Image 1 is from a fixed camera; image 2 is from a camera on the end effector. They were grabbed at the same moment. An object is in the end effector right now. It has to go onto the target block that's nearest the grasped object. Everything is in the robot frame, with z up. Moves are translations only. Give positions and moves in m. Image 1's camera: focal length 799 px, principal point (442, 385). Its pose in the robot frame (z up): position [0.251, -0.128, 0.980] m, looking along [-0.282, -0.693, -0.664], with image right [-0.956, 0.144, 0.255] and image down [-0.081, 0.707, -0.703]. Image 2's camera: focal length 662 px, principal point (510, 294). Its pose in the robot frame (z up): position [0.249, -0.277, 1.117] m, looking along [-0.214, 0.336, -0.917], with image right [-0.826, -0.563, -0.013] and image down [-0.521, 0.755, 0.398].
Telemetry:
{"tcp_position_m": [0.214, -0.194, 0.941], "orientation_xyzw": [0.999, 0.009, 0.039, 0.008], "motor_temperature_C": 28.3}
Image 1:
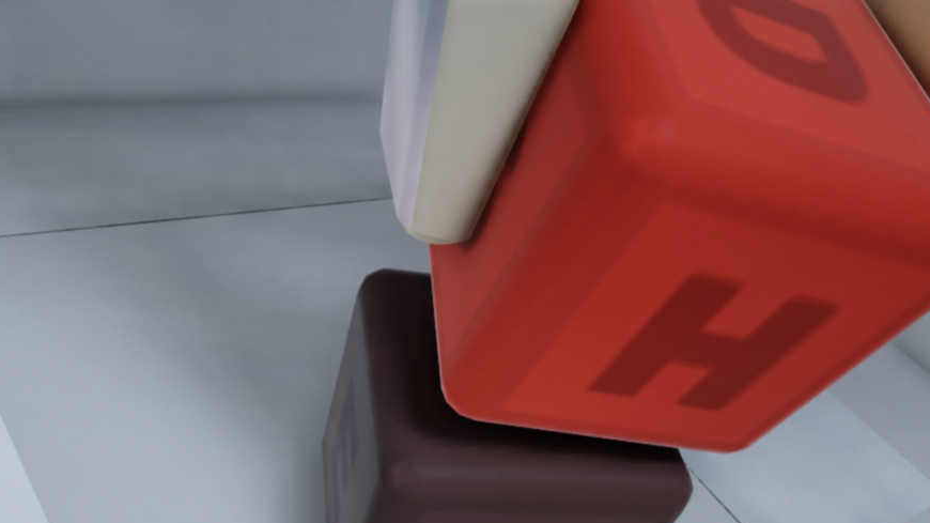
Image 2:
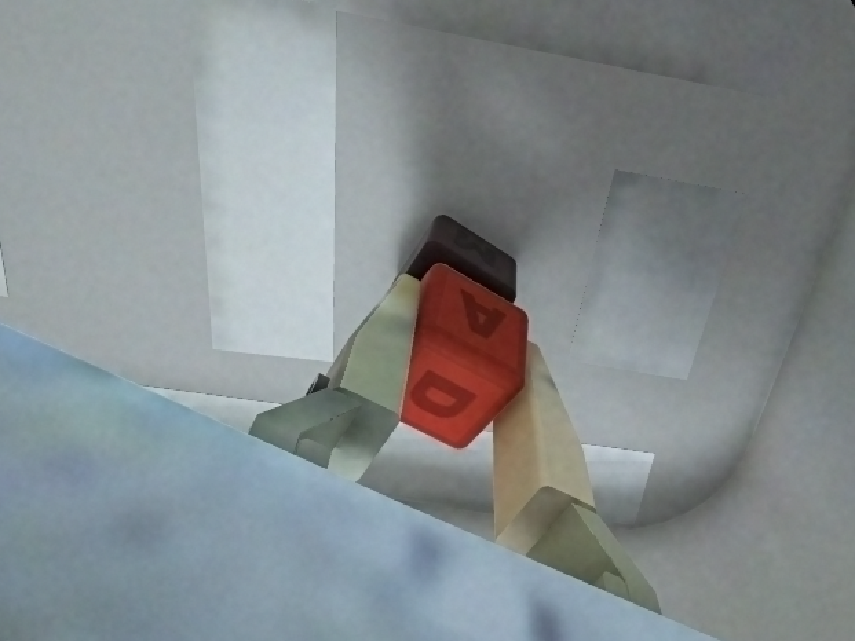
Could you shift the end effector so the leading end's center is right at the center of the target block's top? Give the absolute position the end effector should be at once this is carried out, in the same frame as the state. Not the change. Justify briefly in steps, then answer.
Now at [0.214, -0.194, 0.941]
Move by [0.004, 0.002, -0.006]
x: 0.214 + 0.004 = 0.218
y: -0.194 + 0.002 = -0.192
z: 0.941 - 0.006 = 0.935
Answer: [0.218, -0.192, 0.935]
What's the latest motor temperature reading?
28.3 C
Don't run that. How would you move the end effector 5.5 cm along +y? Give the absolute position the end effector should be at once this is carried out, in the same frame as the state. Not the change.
[0.214, -0.139, 0.941]
